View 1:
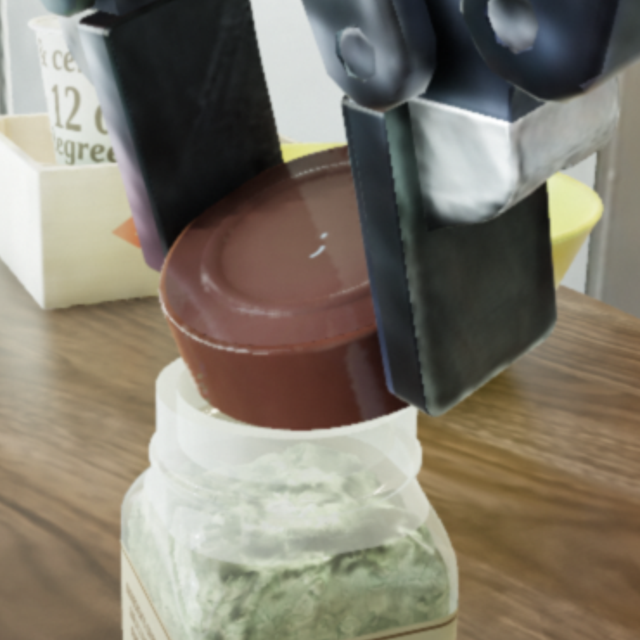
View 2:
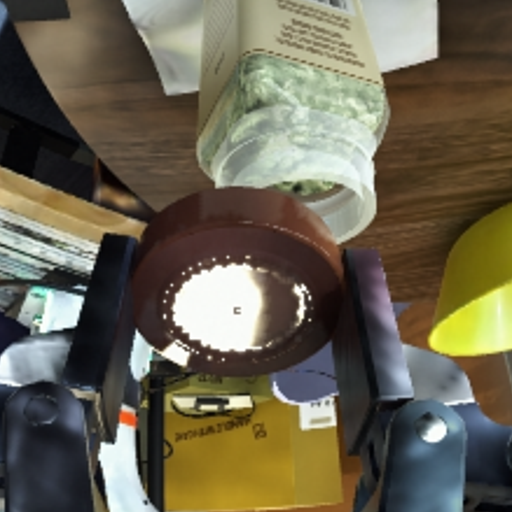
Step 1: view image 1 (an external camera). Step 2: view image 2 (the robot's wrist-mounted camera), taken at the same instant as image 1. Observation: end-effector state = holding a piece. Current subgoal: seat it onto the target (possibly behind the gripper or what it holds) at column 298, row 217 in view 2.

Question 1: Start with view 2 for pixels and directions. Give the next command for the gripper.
Swing the piece's back end 24° to the far side, pivoting on its leading end. Move the piece 14.6 mm right and 4.2 mm to the far side. Then guide it straight on.
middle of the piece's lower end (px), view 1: [349, 310]
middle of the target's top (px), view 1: [286, 383]
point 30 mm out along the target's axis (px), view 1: [291, 179]
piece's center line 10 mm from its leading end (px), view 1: [328, 249]
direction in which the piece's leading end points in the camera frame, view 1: [0.28, 0.78, 0.55]
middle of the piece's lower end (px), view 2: [237, 272]
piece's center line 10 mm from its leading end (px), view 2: [238, 303]
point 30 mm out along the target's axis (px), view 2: [310, 335]
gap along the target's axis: 15.7 mm
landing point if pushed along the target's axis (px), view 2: [235, 212]
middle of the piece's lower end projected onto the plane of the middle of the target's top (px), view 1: [344, 421]
